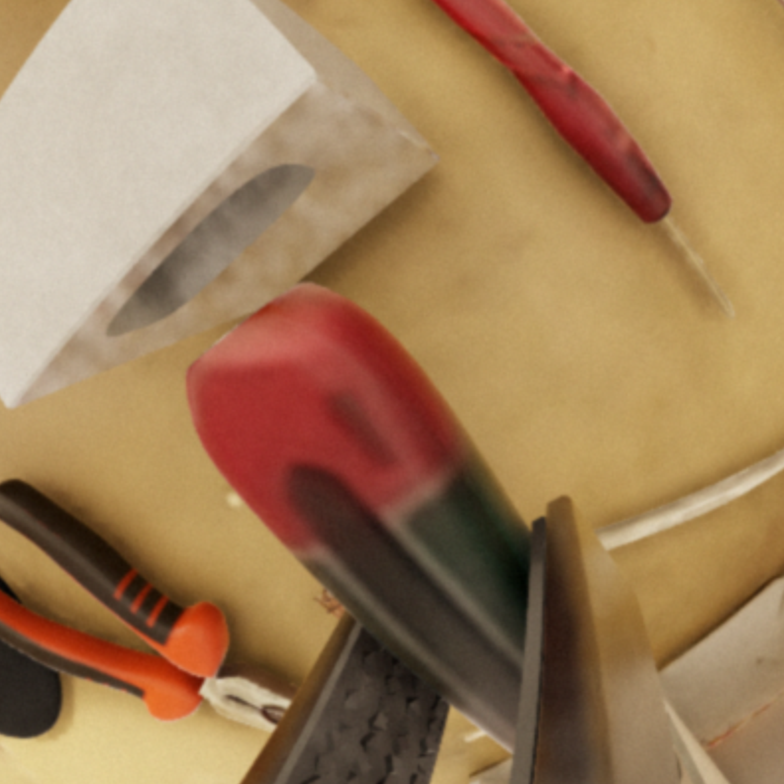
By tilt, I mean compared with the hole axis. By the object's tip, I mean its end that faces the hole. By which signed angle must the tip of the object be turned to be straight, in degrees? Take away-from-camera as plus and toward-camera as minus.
+5°
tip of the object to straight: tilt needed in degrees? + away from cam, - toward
+5°
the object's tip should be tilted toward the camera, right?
no
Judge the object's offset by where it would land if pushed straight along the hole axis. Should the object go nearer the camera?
Yes
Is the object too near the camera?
No
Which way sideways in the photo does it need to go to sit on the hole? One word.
right
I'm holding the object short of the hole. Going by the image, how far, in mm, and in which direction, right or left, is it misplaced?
1.8 mm, left
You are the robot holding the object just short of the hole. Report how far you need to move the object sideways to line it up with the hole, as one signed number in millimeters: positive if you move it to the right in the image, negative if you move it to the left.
+1.8 mm
